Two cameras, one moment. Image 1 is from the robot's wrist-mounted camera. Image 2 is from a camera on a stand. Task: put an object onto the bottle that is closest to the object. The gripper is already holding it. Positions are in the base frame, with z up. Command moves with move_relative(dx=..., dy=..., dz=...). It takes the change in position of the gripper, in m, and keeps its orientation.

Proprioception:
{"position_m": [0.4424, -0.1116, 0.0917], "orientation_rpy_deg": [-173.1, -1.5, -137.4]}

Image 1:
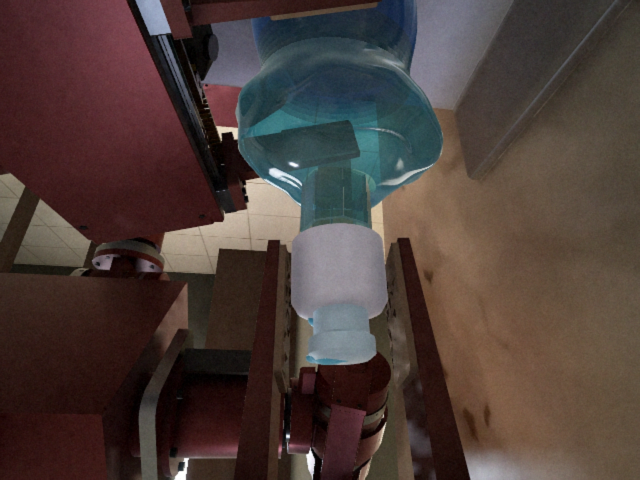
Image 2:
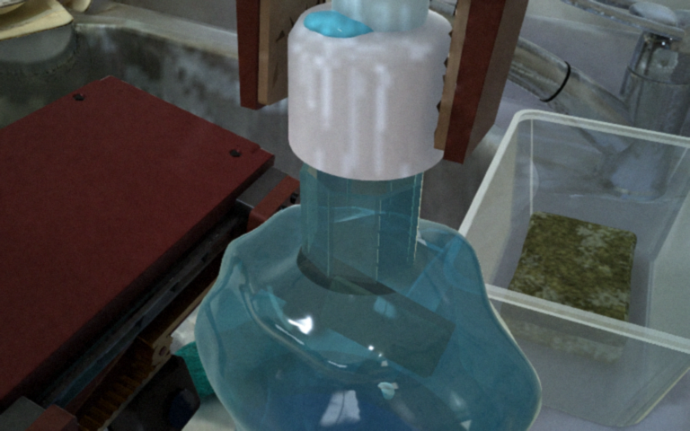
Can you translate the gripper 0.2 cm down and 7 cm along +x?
move_relative(dx=0.0700, dy=0.0000, dz=-0.0020)
